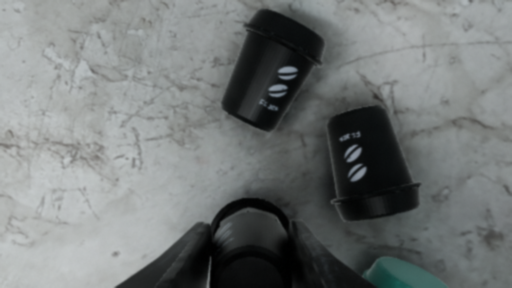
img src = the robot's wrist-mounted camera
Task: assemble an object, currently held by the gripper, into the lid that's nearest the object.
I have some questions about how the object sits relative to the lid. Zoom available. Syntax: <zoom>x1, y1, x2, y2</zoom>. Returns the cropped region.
<zoom>190, 148, 330, 288</zoom>
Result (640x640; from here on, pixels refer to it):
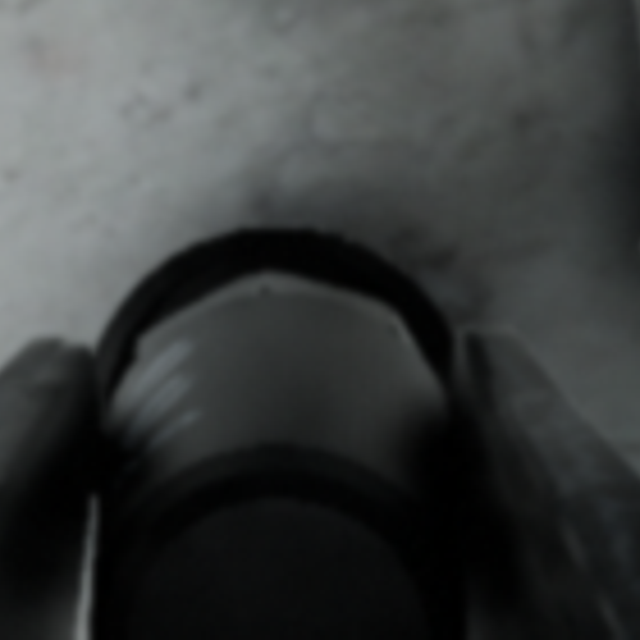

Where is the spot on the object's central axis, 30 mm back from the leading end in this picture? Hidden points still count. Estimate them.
(278, 576)

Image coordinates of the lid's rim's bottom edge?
(278, 598)

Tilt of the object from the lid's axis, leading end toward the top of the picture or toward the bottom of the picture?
up

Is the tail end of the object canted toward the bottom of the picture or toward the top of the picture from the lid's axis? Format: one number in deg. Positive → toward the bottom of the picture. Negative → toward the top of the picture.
4.5

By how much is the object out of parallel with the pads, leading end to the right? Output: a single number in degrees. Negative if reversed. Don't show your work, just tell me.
-1.0

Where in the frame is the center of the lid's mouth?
(278, 423)

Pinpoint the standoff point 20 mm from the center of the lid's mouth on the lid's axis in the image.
(276, 483)

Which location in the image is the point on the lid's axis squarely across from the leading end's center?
(277, 444)

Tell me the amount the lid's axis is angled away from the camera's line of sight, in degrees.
13.8°

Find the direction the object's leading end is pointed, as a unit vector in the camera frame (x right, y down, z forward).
[-0.01, -0.08, 1.00]

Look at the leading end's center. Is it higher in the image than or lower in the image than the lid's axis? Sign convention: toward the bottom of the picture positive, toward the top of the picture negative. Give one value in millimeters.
-0.5

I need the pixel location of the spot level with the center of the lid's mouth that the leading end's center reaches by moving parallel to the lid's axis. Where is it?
(281, 417)

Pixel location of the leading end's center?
(281, 438)

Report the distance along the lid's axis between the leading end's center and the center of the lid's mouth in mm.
Unclear from nearly end-on: roughly 0 to 14 mm. A side view would help.

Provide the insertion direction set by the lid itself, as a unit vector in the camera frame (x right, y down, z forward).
[0.00, 0.00, 1.00]
